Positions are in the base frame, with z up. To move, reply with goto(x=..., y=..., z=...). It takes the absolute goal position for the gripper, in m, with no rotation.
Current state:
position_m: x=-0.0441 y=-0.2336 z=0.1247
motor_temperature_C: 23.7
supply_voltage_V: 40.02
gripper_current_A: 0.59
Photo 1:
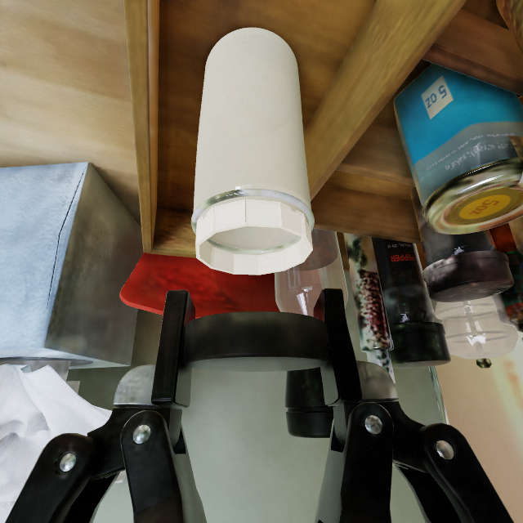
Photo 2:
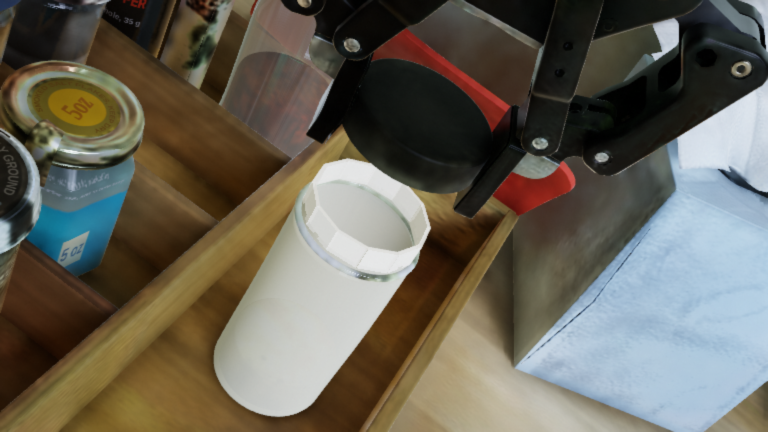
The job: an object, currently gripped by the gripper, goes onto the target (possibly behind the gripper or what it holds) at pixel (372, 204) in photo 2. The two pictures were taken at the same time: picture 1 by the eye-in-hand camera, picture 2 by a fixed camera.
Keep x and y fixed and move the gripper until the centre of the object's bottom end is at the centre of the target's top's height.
goto(x=-0.0441, y=-0.2336, z=0.0977)
